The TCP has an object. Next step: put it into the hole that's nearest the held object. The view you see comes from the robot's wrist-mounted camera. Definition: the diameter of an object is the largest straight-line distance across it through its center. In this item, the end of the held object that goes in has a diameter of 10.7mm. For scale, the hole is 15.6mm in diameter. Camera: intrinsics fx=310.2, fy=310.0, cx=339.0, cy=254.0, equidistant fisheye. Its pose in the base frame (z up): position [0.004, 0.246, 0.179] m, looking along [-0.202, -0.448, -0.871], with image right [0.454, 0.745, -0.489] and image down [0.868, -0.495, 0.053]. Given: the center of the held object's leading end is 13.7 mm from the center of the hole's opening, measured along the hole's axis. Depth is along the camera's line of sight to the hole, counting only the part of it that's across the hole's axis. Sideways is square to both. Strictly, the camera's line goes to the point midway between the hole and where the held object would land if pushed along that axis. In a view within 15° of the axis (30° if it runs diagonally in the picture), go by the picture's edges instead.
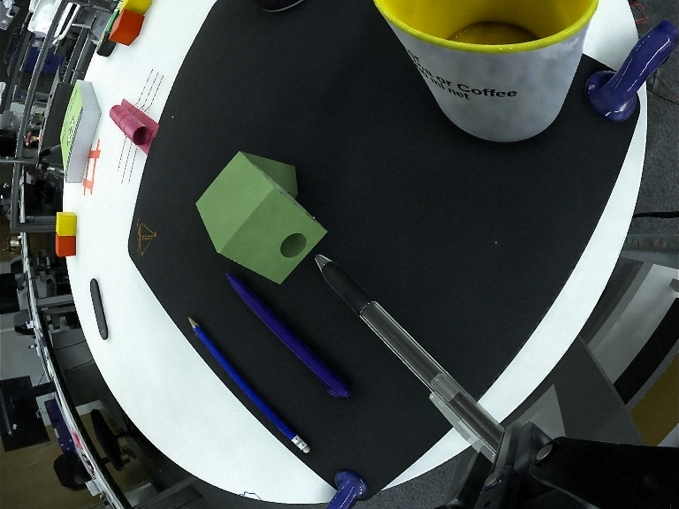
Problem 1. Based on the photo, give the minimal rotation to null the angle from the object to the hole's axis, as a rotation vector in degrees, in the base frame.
[2, -5, 1]
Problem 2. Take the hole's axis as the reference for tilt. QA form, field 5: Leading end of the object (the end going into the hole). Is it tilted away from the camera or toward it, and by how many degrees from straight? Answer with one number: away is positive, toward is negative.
-5°
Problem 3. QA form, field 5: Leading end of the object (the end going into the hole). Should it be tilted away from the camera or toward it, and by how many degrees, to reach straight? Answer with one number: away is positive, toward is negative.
5°
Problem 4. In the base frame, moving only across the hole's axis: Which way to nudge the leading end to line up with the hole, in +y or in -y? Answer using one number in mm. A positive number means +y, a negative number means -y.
-3.5
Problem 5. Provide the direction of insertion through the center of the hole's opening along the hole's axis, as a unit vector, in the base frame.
[-0.86, -0.41, -0.30]
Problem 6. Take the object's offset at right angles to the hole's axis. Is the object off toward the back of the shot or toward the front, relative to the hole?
Toward the back
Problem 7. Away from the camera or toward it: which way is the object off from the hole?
away
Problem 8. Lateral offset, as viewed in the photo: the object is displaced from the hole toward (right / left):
Right
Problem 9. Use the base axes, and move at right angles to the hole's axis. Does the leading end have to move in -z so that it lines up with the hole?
No
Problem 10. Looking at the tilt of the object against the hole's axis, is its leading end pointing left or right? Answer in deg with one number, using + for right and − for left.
-1
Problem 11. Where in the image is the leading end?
(317, 256)
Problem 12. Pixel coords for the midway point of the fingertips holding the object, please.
(511, 451)
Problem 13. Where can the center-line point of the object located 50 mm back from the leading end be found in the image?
(382, 324)
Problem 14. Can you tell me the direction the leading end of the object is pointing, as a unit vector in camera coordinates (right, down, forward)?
[-0.60, -0.59, 0.55]
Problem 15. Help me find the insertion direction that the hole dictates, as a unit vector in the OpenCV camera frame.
[-0.55, -0.56, 0.62]
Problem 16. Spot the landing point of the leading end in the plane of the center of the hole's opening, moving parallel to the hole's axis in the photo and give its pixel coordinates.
(305, 242)
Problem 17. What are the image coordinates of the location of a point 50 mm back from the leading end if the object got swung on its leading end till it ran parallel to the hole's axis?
(377, 323)
